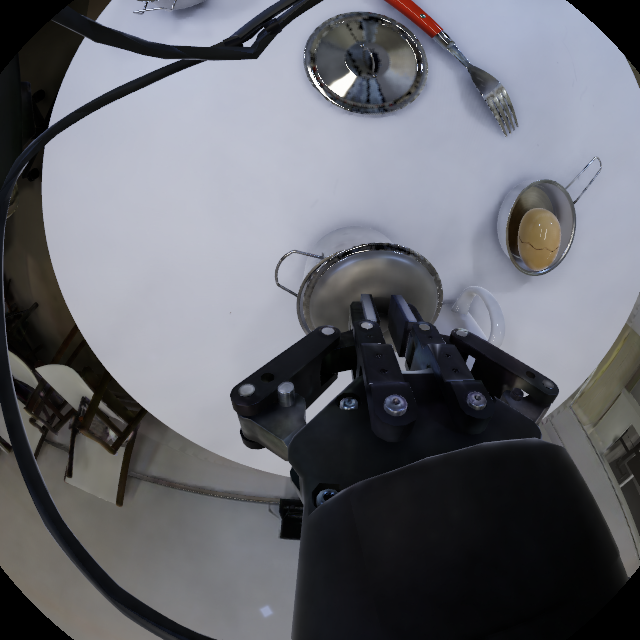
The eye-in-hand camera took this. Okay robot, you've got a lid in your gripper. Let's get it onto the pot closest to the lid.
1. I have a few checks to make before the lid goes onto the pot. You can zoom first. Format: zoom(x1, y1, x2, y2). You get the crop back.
zoom(200, 140, 480, 420)
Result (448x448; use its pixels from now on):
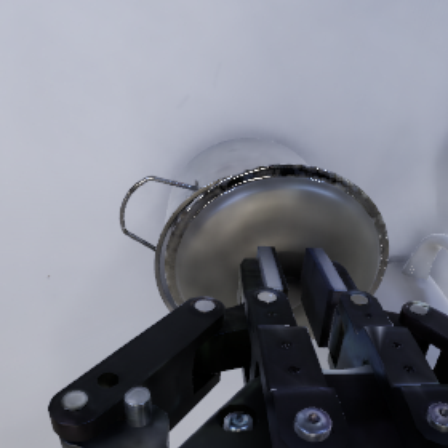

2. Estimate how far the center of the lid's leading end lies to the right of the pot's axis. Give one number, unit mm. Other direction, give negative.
+9

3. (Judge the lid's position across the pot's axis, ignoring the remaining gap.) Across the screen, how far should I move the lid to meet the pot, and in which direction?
9 mm to the left

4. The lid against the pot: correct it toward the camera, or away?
away

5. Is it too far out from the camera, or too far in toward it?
Too far in toward the camera, 7 mm.

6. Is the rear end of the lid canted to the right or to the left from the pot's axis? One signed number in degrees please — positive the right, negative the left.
-2.3

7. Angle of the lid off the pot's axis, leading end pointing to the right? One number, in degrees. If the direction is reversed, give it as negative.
+2.3

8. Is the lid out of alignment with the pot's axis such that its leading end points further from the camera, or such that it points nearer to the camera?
nearer

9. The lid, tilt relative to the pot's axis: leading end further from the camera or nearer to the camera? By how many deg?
6.2 degrees nearer

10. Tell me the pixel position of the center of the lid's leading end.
(279, 268)

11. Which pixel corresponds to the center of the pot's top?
(258, 270)

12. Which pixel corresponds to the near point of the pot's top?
(232, 174)

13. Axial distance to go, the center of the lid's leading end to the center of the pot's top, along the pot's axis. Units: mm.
13 mm
